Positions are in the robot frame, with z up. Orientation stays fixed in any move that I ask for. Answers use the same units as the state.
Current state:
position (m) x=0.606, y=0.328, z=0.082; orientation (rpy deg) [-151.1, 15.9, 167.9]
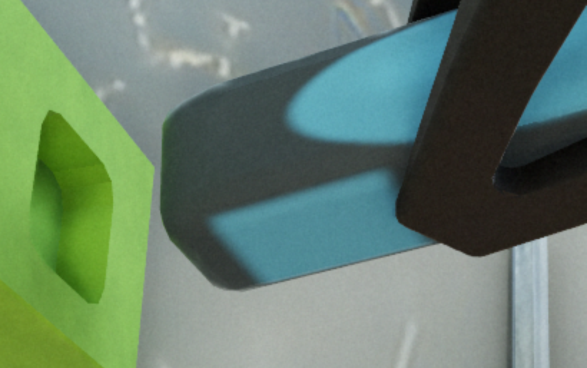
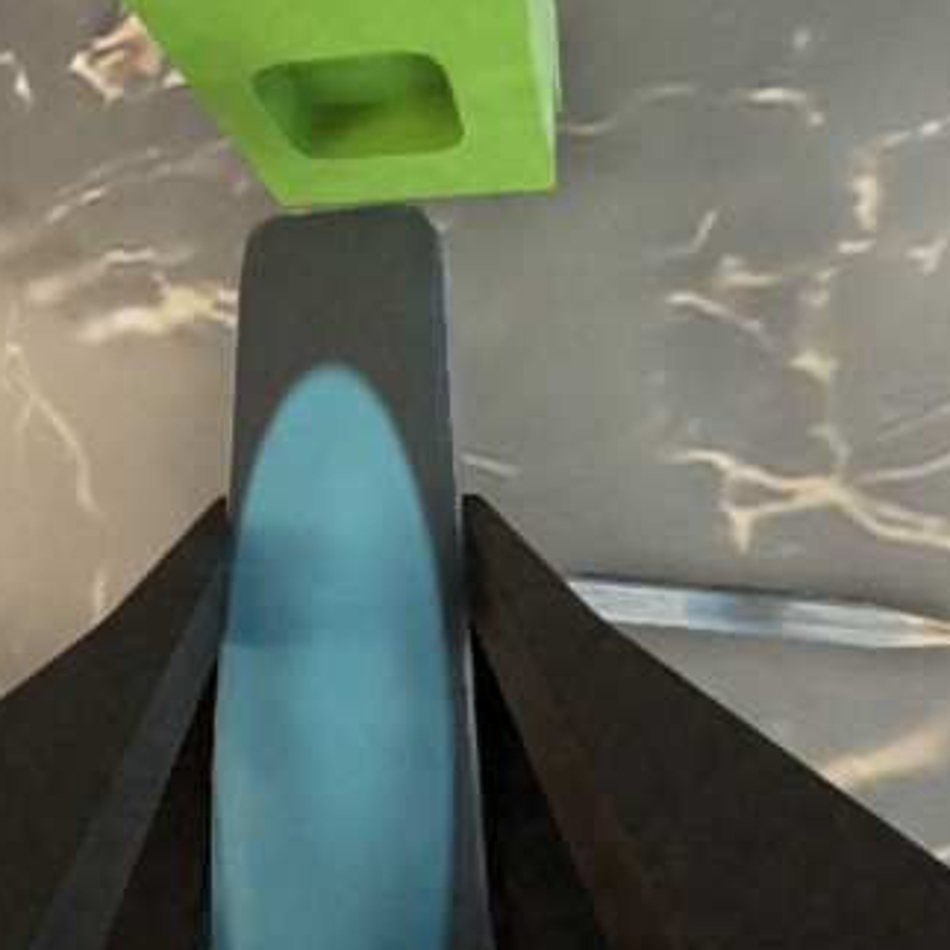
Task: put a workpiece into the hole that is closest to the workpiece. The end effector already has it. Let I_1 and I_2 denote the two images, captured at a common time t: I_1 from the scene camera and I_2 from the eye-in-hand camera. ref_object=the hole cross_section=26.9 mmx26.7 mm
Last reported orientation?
[-151.1, 15.9, 167.9]
